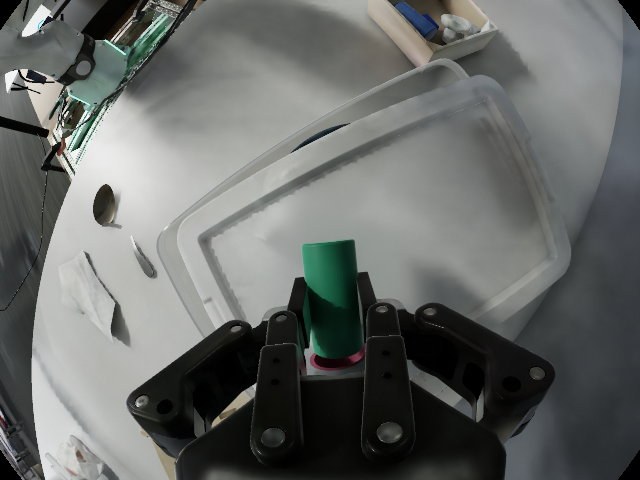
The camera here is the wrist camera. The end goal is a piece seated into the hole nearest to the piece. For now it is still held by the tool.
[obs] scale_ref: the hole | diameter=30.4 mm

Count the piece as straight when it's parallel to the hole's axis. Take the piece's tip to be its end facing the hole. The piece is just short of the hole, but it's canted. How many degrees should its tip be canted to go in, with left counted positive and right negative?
-6°

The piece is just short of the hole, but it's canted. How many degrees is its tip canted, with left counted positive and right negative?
+6°
